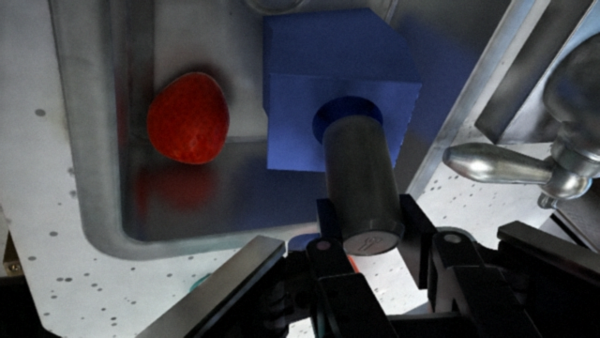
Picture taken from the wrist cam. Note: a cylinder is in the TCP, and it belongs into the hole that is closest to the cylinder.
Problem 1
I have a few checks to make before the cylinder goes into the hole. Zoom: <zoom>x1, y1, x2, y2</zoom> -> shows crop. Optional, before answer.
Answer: <zoom>210, 60, 450, 300</zoom>
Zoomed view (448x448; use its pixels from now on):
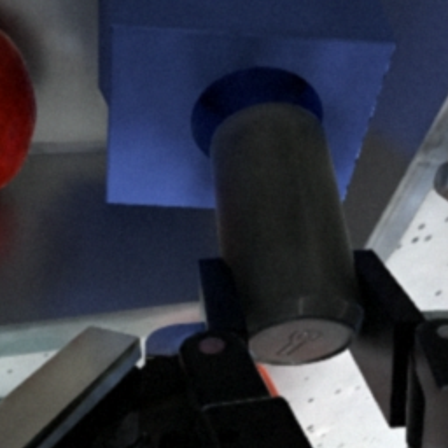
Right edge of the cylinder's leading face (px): (323, 130)
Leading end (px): (266, 139)
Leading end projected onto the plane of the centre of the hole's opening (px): (264, 125)
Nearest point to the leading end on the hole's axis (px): (258, 135)
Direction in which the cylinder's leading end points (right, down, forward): [-0.05, -0.82, 0.57]
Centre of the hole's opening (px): (256, 121)
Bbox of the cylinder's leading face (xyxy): [210, 100, 323, 173]
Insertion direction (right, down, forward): [0.00, -0.71, 0.71]

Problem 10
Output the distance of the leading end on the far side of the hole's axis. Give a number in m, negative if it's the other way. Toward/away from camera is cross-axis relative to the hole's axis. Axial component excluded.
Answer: 0.0017

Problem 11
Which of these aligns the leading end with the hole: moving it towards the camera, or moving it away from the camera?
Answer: Towards

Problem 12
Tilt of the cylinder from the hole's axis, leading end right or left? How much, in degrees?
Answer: Left, 0.8°
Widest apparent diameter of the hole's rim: 133 px
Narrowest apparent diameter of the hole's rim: 102 px
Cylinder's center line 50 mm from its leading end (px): (296, 324)

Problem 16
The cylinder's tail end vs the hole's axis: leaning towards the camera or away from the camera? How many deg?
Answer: Away, 10.6°

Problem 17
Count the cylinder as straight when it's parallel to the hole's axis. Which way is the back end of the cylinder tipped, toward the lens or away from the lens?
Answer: Away from the lens
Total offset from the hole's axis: 0.0025 m
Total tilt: 10.6°
